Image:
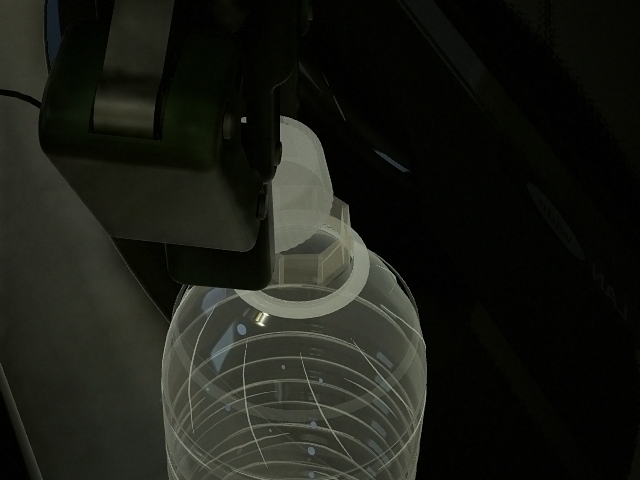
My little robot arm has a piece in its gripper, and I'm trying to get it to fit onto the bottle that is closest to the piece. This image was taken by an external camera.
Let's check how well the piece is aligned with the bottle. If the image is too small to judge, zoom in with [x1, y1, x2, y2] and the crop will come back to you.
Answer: [70, 20, 380, 330]
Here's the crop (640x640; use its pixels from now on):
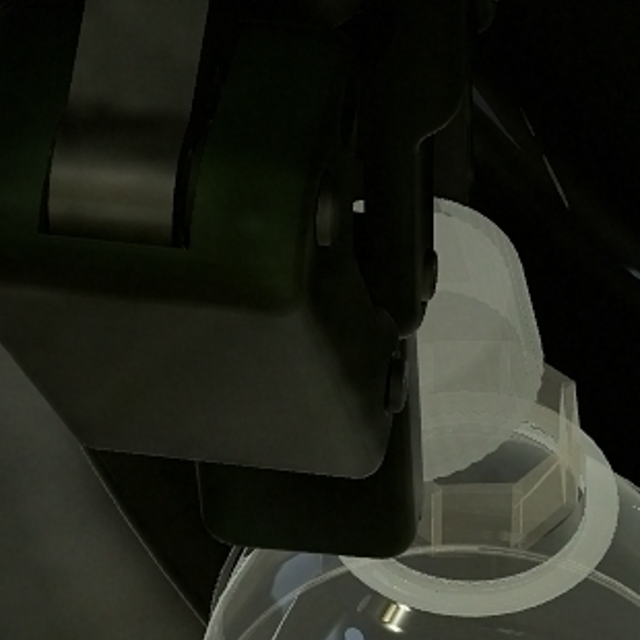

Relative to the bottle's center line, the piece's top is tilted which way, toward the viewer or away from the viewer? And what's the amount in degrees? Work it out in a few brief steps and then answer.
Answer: If it were straight, the piece would be seen about 45° from end-on
It's seen about 43° from end-on
Its top leans 45 - 43 = 2° toward the viewer, so its leading end points away from the viewer
So: 2° toward

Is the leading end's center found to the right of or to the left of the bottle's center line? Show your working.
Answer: Leading end at (405, 379), bottle at (472, 415)
Gap along the axis ≈ 5.0 mm
Pushed straight on, it lands at (405, 413)
Its miss has a component of 67.5 px to the left
Scale that way ≈ 9.55 px/mm
Offset = 67.5 / 9.55 = 7.1 mm
So: left

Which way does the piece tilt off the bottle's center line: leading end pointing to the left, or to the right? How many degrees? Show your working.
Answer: Leading end at (405, 379)
10 mm back along its center line: (388, 314)
If it were straight, that would be at (405, 310)
The difference has a component of 17.5 px to the left
At about 9.86 px/mm, that's 17.5 / 9.86 = 1.8 mm
Its top leans asin(1.8 / 10) = 10° that way, so its leading end points to the right
So: 10° right
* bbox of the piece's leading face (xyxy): [267, 276, 544, 488]
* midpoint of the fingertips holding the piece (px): (349, 409)
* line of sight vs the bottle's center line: 44°
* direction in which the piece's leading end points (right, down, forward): [0.15, 0.64, 0.75]
